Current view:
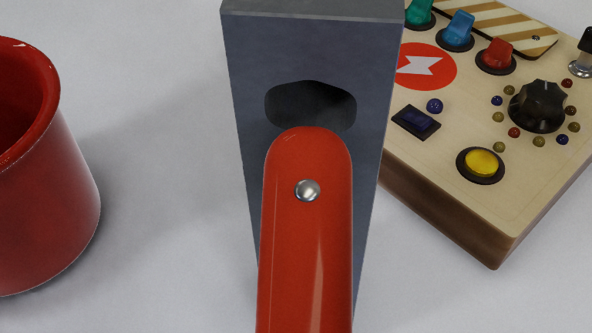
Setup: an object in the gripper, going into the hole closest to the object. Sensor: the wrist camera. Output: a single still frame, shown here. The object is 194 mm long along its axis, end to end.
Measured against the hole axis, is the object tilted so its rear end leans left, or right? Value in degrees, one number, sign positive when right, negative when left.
5
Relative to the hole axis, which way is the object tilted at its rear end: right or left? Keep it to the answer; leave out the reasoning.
Right
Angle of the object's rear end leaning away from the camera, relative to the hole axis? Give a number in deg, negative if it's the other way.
9
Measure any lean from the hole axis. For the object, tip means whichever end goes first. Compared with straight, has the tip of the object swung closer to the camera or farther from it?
closer
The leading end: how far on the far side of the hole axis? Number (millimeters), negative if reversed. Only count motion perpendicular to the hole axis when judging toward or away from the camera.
-0.5
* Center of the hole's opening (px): (310, 109)
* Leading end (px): (309, 130)
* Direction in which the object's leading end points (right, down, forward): [0.04, -0.87, 0.49]
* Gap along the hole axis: 6.7 mm
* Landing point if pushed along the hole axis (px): (312, 108)
